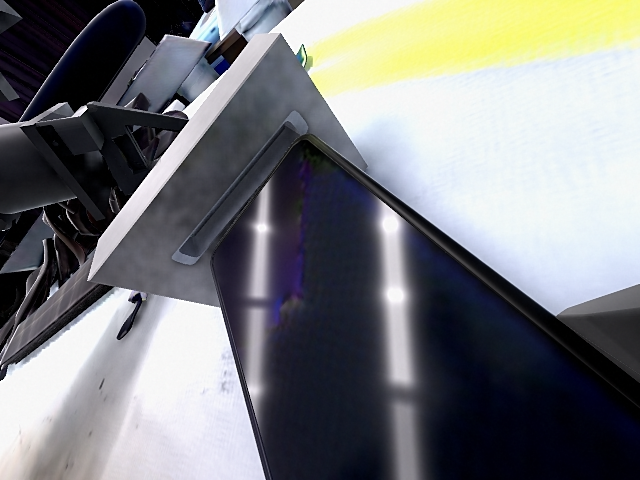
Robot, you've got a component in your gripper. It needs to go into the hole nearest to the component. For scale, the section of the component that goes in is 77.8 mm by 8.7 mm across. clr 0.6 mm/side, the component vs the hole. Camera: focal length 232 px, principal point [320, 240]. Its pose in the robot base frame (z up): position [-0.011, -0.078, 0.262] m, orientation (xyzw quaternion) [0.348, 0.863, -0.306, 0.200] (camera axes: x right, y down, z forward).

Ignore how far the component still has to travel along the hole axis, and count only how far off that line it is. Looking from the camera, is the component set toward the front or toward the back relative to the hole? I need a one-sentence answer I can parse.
It is set toward the back.
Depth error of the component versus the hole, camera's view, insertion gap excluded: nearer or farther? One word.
farther
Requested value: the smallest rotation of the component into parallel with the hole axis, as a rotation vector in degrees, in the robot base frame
[3, 0, 3]
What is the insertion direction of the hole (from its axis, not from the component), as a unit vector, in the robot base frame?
[0.00, -1.00, 0.00]
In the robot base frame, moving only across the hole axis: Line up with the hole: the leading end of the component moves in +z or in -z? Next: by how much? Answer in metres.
0.0069 m +z
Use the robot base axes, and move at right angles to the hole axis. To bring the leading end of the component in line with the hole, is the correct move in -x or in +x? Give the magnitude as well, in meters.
0.0034 m +x
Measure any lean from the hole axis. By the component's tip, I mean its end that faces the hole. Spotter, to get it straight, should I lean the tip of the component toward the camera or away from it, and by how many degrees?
Away from the camera, 4°
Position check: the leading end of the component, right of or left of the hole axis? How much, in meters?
0.0059 m right
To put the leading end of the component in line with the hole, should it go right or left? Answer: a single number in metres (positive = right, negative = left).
-0.0059
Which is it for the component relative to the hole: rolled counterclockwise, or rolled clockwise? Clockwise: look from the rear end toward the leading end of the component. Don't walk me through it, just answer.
counterclockwise
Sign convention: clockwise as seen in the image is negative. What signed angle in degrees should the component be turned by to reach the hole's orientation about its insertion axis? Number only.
-6
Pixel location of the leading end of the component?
[257, 200]
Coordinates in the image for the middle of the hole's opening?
[238, 194]
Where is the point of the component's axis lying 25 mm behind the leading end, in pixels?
[276, 233]
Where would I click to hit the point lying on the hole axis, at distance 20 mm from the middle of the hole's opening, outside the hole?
[250, 216]
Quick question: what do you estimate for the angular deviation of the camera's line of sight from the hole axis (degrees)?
29
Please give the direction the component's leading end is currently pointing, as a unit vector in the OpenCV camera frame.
[-0.47, -0.63, 0.62]
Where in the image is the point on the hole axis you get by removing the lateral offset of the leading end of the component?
[241, 198]
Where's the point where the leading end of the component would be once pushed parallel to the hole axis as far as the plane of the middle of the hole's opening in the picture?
[254, 196]
